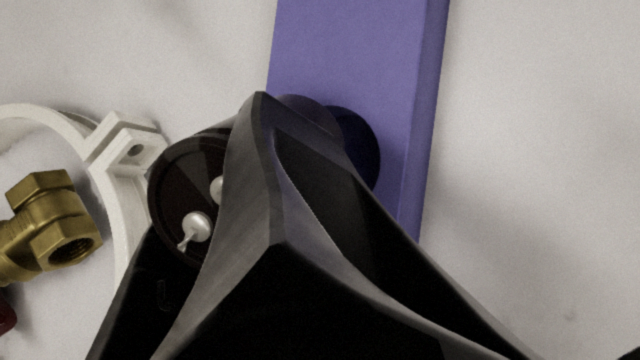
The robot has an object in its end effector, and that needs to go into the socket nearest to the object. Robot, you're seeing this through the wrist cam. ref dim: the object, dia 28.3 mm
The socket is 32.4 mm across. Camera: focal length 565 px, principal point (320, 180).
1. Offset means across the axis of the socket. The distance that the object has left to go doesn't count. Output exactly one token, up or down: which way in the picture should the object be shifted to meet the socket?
down
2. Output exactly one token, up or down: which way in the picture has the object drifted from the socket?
up
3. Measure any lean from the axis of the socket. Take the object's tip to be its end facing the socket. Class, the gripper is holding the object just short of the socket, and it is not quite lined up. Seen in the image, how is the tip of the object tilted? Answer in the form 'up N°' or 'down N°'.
up 19°
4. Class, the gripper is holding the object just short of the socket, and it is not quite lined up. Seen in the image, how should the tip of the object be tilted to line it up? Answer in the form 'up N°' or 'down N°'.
down 19°
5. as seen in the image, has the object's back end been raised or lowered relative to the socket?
it's been lowered.
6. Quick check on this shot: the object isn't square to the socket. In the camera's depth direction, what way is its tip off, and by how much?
Away from the camera, 12°
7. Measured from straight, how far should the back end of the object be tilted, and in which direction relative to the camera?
12°, away from the camera
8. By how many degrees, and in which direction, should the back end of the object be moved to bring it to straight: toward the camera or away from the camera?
12°, away from the camera
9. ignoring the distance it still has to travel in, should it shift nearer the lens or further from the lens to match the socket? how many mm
nearer the lens, 5.3 mm
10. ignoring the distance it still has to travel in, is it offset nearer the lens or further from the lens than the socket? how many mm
further from the lens, 5.3 mm
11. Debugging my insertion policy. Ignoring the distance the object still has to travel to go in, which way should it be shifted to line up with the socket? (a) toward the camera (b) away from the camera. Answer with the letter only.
a
